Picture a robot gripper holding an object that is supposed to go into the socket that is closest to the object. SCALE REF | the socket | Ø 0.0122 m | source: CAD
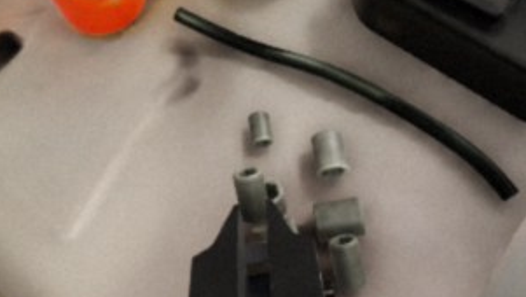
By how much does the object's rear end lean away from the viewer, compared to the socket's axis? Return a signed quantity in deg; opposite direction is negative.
-2
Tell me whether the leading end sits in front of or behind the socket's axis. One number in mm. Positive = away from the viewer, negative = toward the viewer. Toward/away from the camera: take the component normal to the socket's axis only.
8.5
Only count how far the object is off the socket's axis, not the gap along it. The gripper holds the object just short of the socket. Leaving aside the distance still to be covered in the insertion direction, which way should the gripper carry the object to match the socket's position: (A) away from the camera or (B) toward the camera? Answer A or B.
B
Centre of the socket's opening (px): (255, 252)
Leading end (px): (256, 216)
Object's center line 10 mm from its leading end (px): (250, 189)
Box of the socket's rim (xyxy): [237, 241, 274, 263]
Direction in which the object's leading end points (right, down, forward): [0.18, 0.93, 0.31]
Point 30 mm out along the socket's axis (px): (237, 166)
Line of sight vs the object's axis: 61°
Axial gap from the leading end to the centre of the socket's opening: 7.9 mm
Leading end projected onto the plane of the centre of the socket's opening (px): (260, 237)
